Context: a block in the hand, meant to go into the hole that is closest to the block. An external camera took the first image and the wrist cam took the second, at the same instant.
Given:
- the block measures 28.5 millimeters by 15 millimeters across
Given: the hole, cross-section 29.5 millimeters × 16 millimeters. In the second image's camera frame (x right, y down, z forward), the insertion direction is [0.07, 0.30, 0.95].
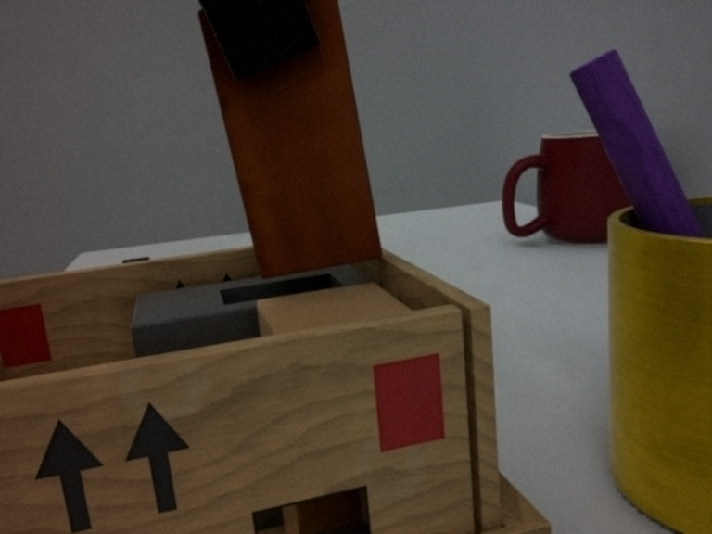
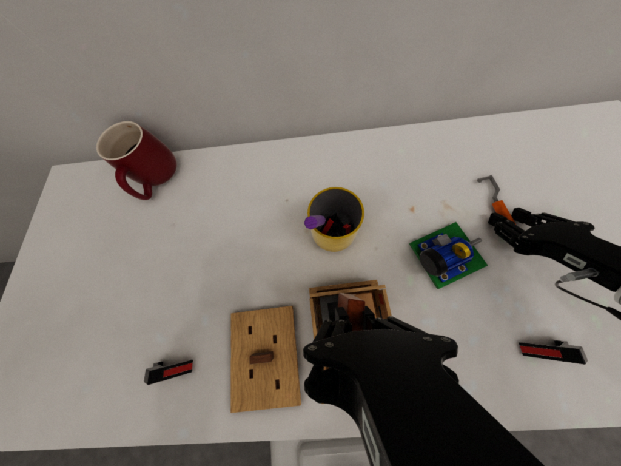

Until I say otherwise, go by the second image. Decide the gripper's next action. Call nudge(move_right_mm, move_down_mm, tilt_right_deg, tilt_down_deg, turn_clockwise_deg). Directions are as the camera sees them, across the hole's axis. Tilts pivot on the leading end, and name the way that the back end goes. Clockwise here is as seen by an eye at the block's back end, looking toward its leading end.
nudge(-9.4, 10.5, -5, -6, -14)

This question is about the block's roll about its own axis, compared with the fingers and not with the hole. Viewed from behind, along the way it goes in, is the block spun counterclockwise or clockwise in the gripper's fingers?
clockwise
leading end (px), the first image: (322, 260)
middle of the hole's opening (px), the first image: (280, 288)
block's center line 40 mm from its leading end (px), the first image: (287, 89)
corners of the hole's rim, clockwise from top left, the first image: (219, 290), (329, 273), (344, 286), (224, 305)
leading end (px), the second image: (344, 306)
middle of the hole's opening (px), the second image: (335, 315)
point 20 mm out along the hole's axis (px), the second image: (336, 317)
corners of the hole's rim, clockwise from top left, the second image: (327, 303), (340, 301), (344, 328), (330, 329)
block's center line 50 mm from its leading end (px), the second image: (353, 314)
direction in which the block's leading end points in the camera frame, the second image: [-0.01, 0.20, 0.98]
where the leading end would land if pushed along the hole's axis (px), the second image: (343, 305)
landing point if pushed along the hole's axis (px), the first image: (325, 291)

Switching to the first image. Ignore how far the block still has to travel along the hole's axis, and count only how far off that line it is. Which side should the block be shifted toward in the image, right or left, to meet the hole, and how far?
Left, 11.0 mm
